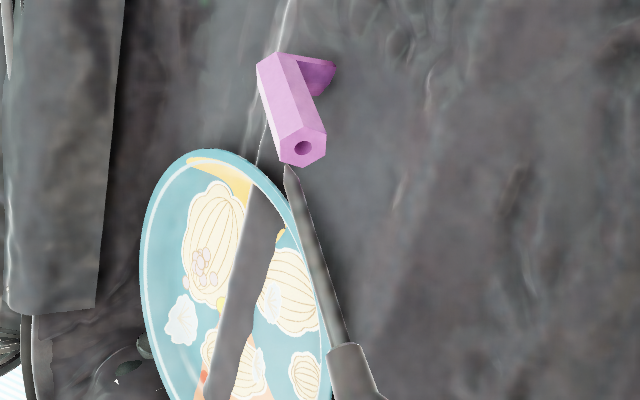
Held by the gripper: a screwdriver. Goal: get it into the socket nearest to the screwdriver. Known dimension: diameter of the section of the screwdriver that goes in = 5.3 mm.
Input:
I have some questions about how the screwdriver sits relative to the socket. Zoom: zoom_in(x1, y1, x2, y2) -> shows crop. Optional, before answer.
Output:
zoom_in(240, 120, 340, 220)
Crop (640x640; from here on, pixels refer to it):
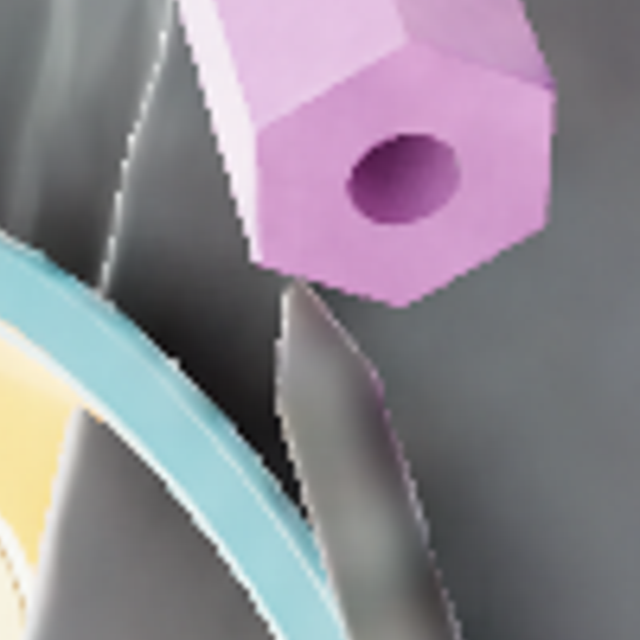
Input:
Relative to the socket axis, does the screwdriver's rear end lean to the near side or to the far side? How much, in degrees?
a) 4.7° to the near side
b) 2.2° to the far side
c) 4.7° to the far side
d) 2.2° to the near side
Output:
c
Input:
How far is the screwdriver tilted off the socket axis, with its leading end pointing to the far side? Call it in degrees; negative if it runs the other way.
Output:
-4.7
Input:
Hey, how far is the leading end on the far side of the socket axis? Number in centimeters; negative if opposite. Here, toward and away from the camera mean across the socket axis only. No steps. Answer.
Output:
0.22
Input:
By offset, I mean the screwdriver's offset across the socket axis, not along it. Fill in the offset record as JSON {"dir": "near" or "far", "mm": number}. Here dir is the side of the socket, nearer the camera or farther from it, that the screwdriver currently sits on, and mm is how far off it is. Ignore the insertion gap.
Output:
{"dir": "far", "mm": 2.2}
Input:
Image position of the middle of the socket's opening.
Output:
[404, 179]
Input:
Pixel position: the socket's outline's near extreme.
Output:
[391, 137]
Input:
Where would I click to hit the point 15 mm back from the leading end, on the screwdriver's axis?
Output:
[363, 508]
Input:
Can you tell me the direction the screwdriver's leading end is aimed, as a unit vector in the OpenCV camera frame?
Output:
[-0.26, -0.76, 0.60]
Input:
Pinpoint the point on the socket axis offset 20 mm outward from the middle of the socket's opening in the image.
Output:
[497, 441]
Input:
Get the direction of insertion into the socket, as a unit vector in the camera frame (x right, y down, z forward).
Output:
[-0.25, -0.71, 0.66]
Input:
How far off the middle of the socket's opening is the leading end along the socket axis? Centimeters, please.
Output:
0.33 cm
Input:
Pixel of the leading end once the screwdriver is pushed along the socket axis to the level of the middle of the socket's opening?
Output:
[285, 251]
